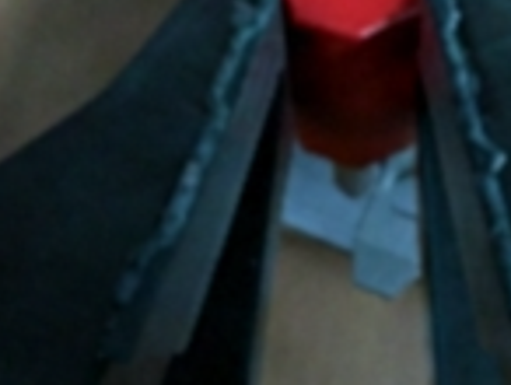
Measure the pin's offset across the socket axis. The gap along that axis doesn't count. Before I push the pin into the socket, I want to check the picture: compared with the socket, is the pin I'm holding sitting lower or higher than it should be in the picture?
lower
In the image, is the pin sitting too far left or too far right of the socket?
Left
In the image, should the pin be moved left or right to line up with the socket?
Right
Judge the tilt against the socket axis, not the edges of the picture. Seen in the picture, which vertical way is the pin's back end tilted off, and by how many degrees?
Up, 11°
